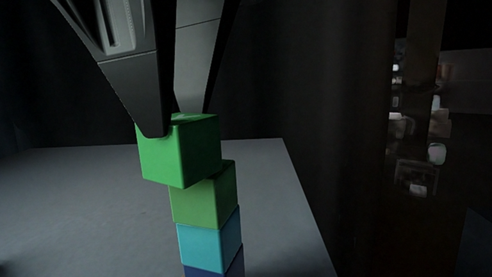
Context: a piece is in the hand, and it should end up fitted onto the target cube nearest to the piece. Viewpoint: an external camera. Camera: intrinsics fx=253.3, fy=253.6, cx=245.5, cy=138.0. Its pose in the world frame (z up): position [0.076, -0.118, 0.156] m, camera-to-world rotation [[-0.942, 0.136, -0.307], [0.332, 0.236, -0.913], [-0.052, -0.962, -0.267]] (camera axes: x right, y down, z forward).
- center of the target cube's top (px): (202, 166)
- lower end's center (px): (184, 173)
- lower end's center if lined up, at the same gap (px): (202, 164)
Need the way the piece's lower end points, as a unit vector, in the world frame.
[0.02, 0.02, -1.00]
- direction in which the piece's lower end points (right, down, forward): [0.04, 0.97, 0.24]
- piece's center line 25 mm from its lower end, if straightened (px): (178, 126)
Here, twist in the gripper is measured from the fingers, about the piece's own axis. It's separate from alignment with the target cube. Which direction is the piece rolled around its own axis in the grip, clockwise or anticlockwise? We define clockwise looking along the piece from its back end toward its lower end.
clockwise
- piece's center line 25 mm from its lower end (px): (179, 126)
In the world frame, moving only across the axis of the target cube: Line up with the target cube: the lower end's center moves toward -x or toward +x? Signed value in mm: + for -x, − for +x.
11.0
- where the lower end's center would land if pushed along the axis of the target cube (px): (184, 176)
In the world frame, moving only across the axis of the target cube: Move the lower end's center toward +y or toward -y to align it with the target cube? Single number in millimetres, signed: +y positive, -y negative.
-9.6
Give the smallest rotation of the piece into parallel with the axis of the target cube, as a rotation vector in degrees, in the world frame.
[-1, 1, 0]
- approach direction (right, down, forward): [0.05, 0.96, 0.27]
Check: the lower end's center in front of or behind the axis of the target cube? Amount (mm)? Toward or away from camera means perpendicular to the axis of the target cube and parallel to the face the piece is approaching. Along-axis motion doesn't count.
in front, 10.6 mm
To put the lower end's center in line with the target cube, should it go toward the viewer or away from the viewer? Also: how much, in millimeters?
away, 10.6 mm
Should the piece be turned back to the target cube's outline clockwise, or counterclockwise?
counterclockwise
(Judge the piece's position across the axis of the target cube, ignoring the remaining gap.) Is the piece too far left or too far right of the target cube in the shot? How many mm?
Left, 10.0 mm
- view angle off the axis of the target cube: 69°
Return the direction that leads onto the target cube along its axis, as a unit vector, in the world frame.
[0.00, 0.00, -1.00]
